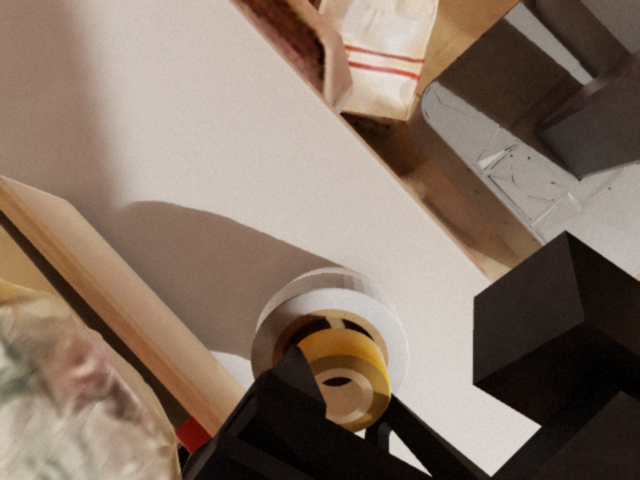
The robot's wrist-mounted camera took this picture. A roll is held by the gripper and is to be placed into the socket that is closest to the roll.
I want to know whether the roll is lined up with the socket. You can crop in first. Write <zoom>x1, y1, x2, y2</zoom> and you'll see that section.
<zoom>230, 240, 430, 440</zoom>
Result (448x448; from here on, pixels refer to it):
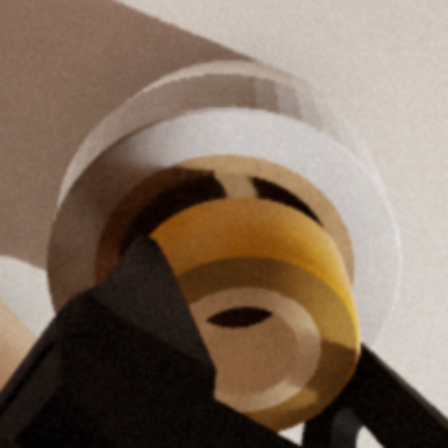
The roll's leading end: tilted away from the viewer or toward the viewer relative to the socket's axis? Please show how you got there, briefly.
If it were straight, the roll would be seen about 32° from end-on
It's seen about 38° from end-on
Its rear end leans 38 - 32 = 6° away from the viewer, so its leading end points toward the viewer
=> toward
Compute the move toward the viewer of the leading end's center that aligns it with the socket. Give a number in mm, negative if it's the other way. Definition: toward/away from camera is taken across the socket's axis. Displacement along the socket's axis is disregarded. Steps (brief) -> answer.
Leading end at [236, 287], socket at [224, 273]
Gap along the axis ≈ 5.5 mm
Pushed straight in, it lands at [235, 272]
Its miss has a component of 0.0 px toward the viewer
Scale that way ≈ 4.39 px/mm
Offset = 0.0 / 4.39 = 0.0 mm
=> 0.0
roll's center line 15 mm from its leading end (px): [242, 338]
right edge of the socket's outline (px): [334, 265]
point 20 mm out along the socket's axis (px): [228, 331]
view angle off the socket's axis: 31°
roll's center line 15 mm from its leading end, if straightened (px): [240, 332]
